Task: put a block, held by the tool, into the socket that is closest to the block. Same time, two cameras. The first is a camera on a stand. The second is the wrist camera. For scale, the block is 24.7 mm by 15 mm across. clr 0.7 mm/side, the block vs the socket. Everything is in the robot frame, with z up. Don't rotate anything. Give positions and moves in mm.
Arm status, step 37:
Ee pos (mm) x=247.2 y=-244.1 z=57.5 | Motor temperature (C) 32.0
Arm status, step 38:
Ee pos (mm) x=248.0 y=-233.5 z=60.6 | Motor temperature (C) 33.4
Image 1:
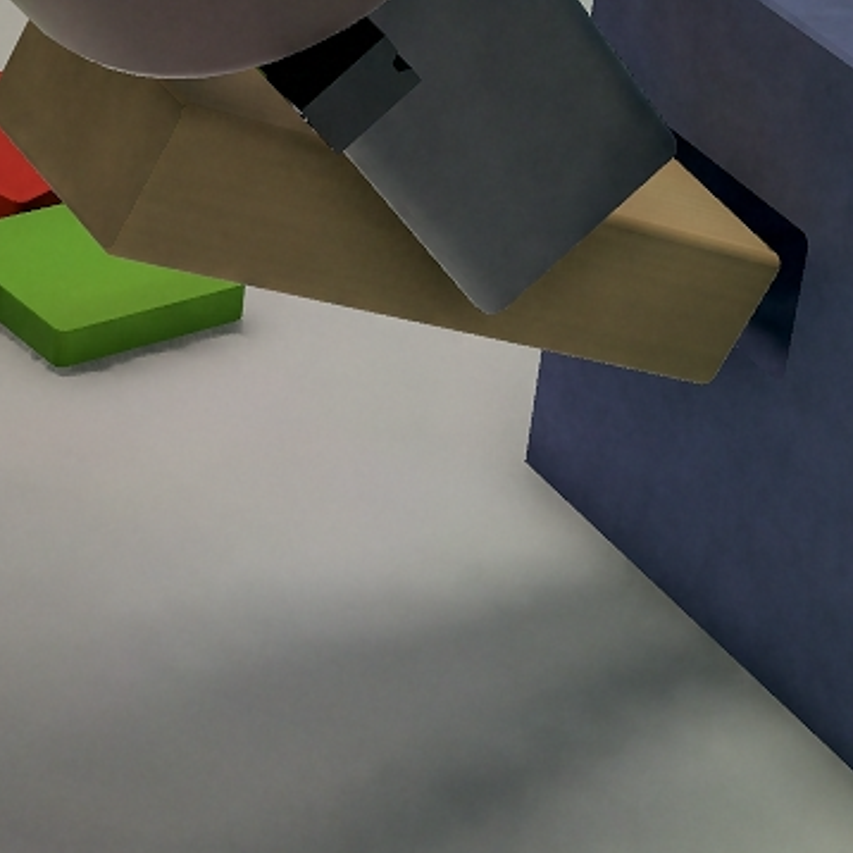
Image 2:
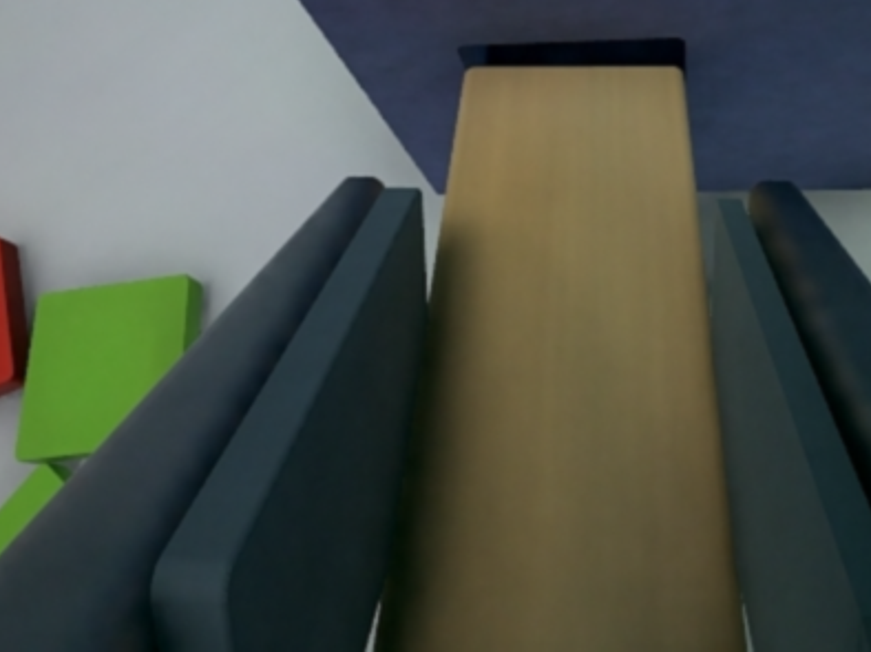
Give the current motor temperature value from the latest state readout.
33.4 C
